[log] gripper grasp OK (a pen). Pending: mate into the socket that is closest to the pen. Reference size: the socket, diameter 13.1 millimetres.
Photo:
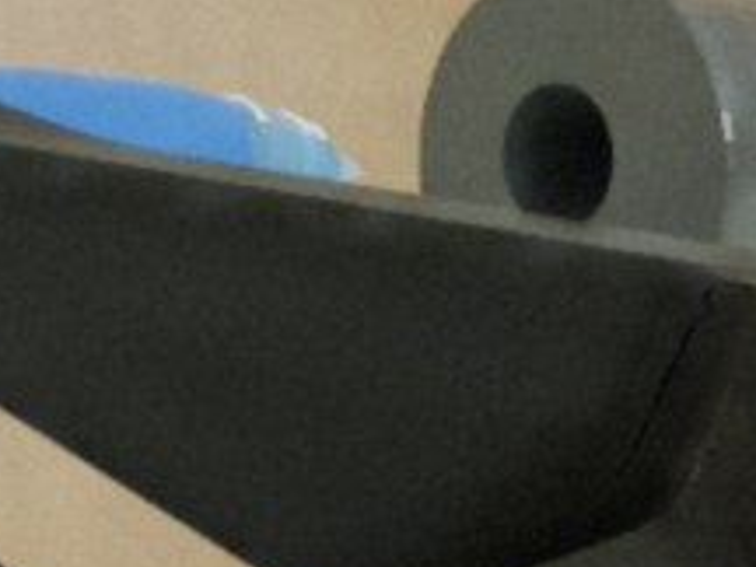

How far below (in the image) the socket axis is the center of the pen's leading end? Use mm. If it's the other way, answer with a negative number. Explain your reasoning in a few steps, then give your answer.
Leading end at [358, 170], socket at [555, 155]
Gap along the axis ≈ 18.6 mm
Pushed straight in, it lands at [506, 175]
Its miss has a component of 22.3 px toward the bottom of the picture
Scale that way ≈ 11.06 px/mm
Offset = 22.3 / 11.06 = 2.0 mm
So: +2.0

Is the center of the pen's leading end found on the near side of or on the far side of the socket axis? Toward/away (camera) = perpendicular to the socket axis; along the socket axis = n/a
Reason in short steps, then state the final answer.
Leading end at [358, 170], socket at [555, 155]
Gap along the axis ≈ 18.6 mm
Pushed straight in, it lands at [506, 175]
Its miss has a component of 49.4 px to the far side
Scale that way ≈ 8.1 px/mm
Offset = 49.4 / 8.1 = 6.1 mm
So: far side

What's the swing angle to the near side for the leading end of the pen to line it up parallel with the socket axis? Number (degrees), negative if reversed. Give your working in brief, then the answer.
If it were straight, the pen would be seen about 49° from end-on
It's seen about 38° from end-on
Its tail end leans 49 - 38 = 11° to the near side, so its leading end points to the far side
So: +11
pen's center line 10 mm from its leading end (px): [280, 166]
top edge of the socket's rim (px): [556, 82]
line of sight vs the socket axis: 41°
